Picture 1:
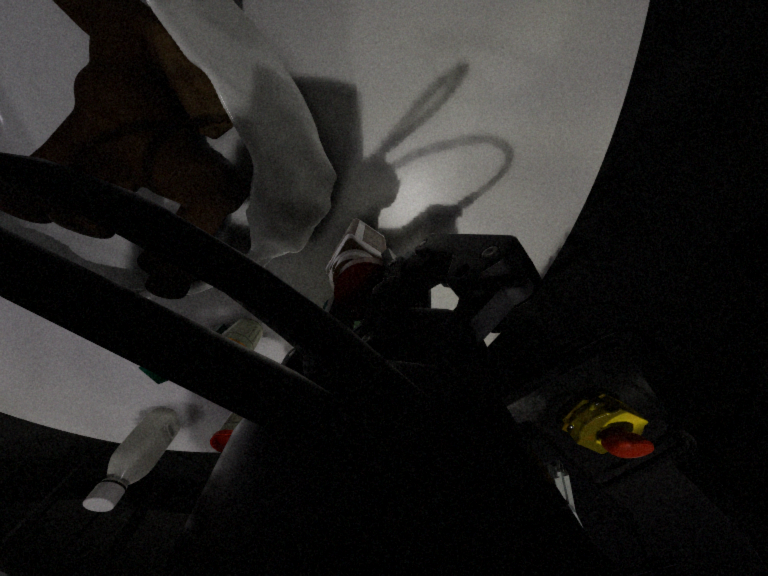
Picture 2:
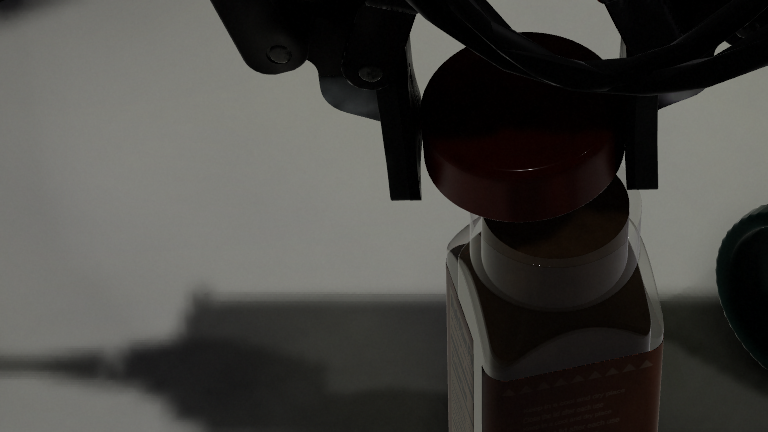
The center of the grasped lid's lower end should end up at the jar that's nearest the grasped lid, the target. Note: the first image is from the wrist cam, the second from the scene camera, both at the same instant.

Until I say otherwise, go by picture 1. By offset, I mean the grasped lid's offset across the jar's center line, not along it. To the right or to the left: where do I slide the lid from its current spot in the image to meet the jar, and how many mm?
To the left, 10 mm
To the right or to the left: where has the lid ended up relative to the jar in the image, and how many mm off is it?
To the right, 10 mm
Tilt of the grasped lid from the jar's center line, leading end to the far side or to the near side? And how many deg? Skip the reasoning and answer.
far side, 4°
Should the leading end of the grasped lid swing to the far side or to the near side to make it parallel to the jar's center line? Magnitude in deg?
near side, 4°
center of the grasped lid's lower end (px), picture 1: (366, 286)
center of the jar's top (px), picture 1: (353, 279)
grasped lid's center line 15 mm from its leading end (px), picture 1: (366, 294)
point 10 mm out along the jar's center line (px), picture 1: (352, 284)
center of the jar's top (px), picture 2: (555, 203)
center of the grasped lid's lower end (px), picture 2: (524, 147)
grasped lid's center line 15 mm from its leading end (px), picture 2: (520, 101)
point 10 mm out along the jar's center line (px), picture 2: (556, 172)
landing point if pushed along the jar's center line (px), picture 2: (524, 180)
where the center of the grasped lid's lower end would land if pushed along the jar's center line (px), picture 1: (366, 280)
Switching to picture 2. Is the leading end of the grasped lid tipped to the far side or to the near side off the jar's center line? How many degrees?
far side, 2°
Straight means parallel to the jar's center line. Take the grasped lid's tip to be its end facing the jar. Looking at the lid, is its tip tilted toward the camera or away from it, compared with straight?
away
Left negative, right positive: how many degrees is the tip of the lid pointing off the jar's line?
3°
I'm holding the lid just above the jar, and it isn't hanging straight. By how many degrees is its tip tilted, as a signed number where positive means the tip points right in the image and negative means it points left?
3°
